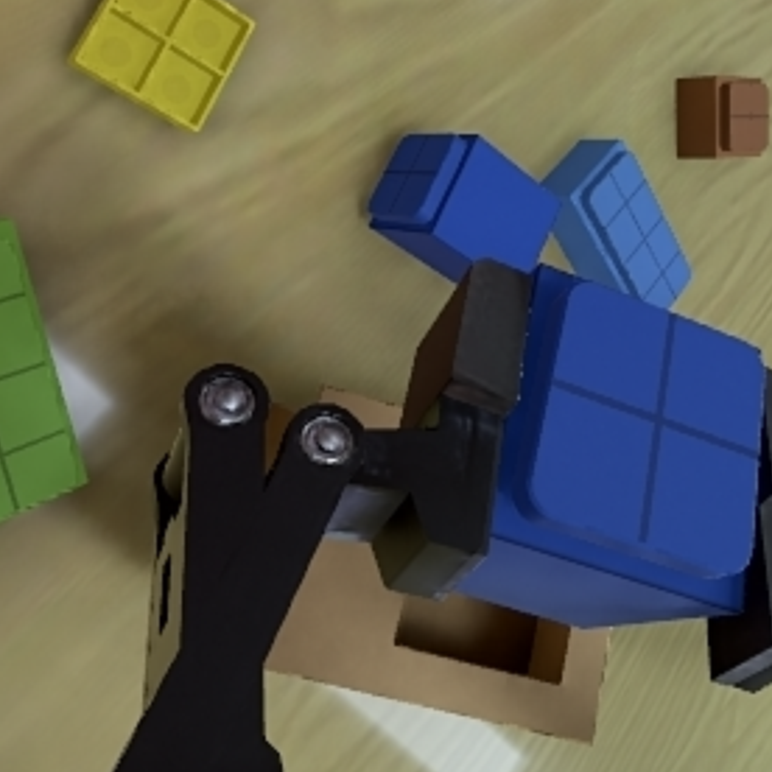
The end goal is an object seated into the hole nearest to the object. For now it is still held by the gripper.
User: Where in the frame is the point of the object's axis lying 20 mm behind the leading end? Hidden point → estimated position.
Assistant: (568, 461)
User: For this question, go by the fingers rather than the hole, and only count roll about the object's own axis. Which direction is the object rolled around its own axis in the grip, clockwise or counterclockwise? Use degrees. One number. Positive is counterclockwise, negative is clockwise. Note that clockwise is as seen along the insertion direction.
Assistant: 0
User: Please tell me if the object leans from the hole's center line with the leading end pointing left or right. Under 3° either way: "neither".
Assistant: left
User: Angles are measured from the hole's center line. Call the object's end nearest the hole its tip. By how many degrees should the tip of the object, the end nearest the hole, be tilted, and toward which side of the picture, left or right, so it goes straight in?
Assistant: 8° to the right
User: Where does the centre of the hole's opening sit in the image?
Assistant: (497, 573)
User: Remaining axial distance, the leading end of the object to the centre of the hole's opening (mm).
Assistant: Hard to tell when looking along the axis: probably 46 to 67 mm. A look from the side would help.
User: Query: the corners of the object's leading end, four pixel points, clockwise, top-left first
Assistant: (438, 353), (620, 418), (587, 630), (378, 569)
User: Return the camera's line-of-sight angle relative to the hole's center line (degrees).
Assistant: 13
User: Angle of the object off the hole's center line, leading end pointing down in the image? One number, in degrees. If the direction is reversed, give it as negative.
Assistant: 3
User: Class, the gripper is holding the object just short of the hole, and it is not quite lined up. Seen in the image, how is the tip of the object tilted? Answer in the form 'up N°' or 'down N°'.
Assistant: down 3°
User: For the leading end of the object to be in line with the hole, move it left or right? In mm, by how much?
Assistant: 10 mm right
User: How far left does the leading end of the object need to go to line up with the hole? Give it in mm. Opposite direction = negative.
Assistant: -10
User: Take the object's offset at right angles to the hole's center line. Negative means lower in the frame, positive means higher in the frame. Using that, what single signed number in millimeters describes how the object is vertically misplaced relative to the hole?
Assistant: +10 mm
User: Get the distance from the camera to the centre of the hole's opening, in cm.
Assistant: 19.4 cm
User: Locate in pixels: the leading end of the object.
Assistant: (510, 487)
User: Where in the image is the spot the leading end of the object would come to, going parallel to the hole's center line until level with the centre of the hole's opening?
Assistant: (447, 517)
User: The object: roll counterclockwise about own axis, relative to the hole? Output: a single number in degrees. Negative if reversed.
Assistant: -1
